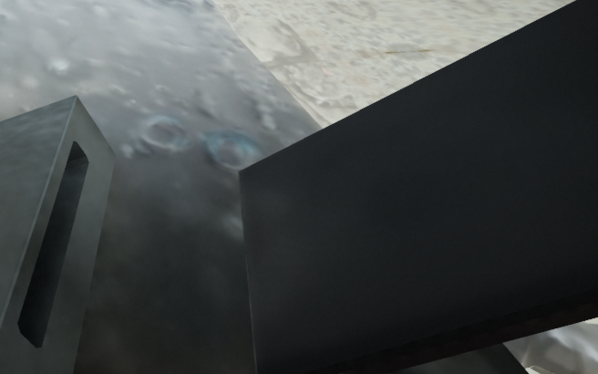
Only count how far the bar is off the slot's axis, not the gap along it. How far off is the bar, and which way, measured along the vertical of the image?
14 mm toward the bottom
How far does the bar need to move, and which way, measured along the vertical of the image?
14 mm toward the top
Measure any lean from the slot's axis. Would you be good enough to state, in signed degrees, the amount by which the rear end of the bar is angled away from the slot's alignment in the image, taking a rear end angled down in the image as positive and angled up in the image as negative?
-10.3°
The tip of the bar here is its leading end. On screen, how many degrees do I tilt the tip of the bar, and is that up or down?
10.3°, up
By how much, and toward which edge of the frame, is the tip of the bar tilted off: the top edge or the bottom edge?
10.3° toward the bottom edge
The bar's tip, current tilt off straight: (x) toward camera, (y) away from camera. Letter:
y
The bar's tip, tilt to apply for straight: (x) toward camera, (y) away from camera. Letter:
x
